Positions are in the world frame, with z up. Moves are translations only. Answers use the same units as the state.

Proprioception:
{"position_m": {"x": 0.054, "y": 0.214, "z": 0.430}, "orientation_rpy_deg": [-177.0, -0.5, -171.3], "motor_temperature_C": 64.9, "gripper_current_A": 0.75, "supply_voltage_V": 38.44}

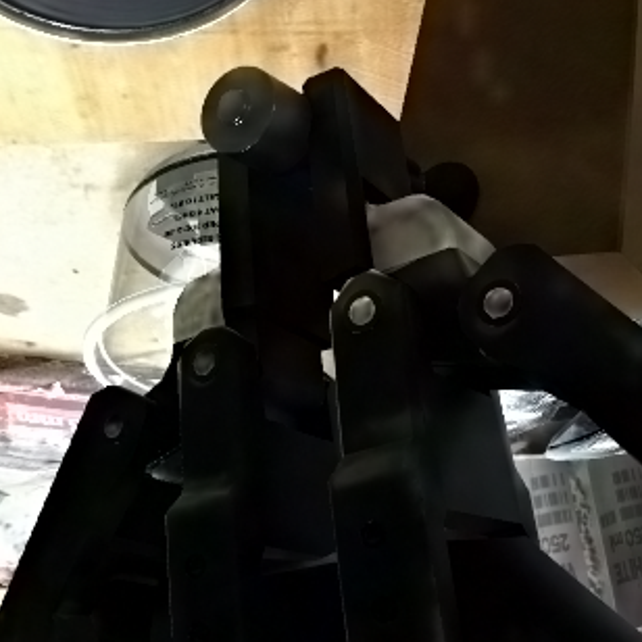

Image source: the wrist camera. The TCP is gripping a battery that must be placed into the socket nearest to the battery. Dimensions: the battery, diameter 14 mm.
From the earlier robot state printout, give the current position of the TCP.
{"x": 0.054, "y": 0.214, "z": 0.430}

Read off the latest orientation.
[-177.0, -0.5, -171.3]

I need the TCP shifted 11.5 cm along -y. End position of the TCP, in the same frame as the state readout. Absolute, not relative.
{"x": 0.054, "y": 0.099, "z": 0.430}
